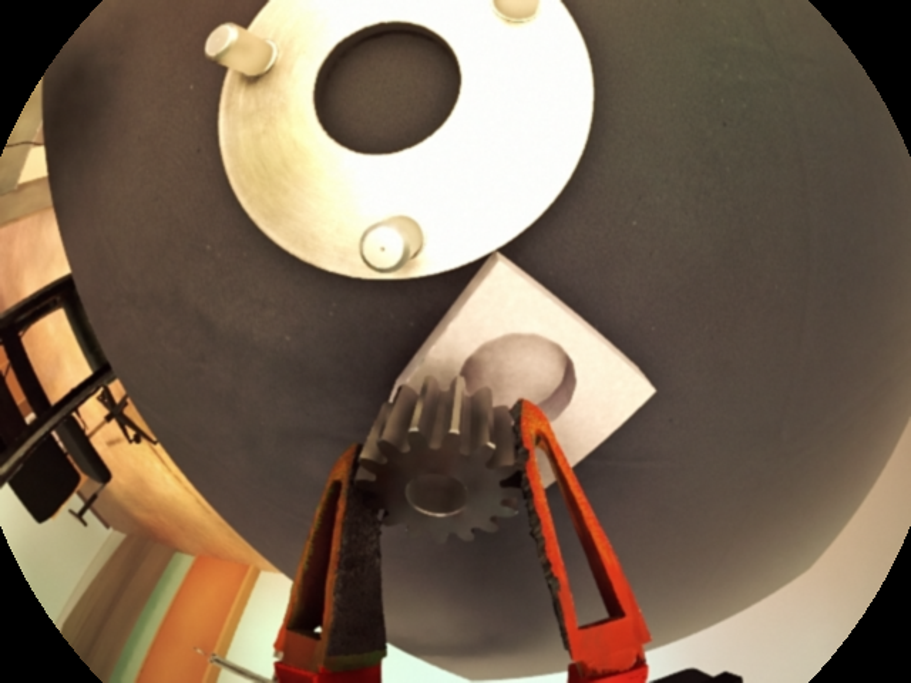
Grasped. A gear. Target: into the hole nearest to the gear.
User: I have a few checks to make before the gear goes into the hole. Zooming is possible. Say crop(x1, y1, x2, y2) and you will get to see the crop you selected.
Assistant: crop(250, 280, 610, 640)
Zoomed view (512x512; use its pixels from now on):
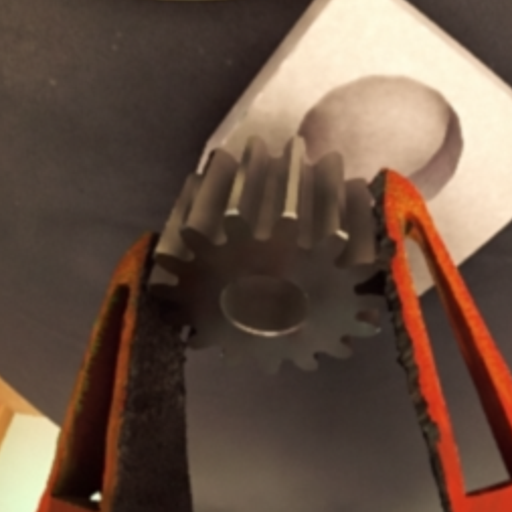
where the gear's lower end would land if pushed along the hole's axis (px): [283, 162]
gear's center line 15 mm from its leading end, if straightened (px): [272, 270]
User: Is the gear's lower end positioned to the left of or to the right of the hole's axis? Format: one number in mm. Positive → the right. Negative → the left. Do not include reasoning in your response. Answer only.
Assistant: -24
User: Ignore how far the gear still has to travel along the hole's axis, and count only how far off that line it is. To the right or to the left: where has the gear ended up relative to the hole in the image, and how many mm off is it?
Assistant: To the left, 24 mm
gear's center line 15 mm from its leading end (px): [271, 267]
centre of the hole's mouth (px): [379, 153]
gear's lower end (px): [277, 220]
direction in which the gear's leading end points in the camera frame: [0.06, -0.37, 0.93]
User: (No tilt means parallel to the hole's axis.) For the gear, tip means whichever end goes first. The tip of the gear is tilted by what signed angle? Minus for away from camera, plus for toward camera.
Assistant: -4°
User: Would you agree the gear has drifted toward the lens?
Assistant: No
